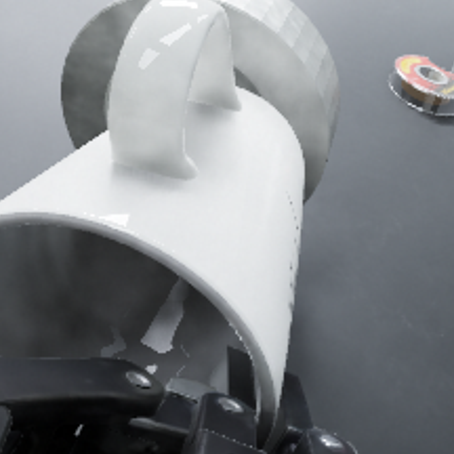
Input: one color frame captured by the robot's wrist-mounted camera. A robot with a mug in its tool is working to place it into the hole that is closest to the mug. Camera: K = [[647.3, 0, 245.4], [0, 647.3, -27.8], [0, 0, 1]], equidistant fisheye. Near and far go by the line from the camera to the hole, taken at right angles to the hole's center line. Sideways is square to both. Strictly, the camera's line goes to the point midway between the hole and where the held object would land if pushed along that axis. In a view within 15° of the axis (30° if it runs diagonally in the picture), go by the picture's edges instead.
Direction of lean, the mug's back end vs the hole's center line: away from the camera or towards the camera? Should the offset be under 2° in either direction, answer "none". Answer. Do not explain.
towards
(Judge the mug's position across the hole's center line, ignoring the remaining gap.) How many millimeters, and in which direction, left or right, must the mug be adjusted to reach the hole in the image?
18.8 mm, left
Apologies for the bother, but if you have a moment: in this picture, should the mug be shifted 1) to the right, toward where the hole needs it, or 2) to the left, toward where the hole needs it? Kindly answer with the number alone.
2
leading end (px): [216, 166]
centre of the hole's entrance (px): [185, 127]
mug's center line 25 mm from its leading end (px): [199, 193]
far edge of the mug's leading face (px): [175, 227]
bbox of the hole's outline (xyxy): [104, 45, 274, 200]
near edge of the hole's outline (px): [225, 60]
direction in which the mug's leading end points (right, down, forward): [0.19, -0.10, 0.98]
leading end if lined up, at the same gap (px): [167, 153]
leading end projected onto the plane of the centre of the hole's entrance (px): [231, 139]
